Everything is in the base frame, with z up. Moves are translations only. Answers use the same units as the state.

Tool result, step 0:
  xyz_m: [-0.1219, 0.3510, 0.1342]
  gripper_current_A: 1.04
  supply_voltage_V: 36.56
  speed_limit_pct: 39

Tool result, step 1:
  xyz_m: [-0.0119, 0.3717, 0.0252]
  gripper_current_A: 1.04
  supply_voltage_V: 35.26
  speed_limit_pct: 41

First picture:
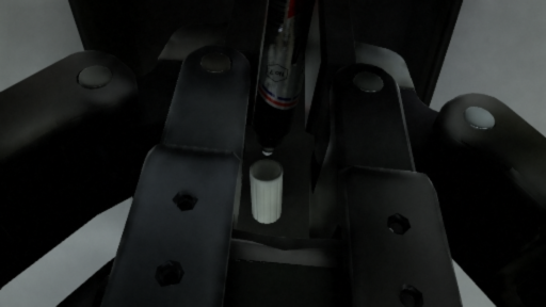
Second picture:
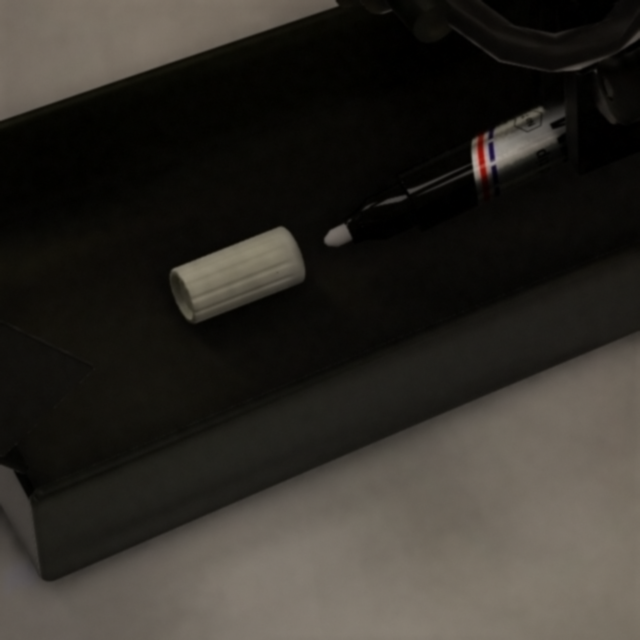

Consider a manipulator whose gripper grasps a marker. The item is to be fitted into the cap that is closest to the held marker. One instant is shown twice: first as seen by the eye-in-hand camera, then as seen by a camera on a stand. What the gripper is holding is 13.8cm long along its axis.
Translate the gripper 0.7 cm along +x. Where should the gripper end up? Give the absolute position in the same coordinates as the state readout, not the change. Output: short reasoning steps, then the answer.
Now at [-0.0119, 0.3717, 0.0252]
Move by [0.0070, 0.0000, 0.0000]
x: -0.0119 + 0.0070 = -0.0049
y: 0.3717 + 0.0000 = 0.3717
z: 0.0252 + 0.0000 = 0.0252
So: [-0.0049, 0.3717, 0.0252]

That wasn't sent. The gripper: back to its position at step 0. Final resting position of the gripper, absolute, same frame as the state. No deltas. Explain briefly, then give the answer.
Now at [-0.0119, 0.3717, 0.0252]
Move by [-0.1100, -0.0207, 0.1090]
x: -0.0119 - 0.1100 = -0.1219
y: 0.3717 - 0.0207 = 0.3510
z: 0.0252 + 0.1090 = 0.1342
So: [-0.1219, 0.3510, 0.1342]
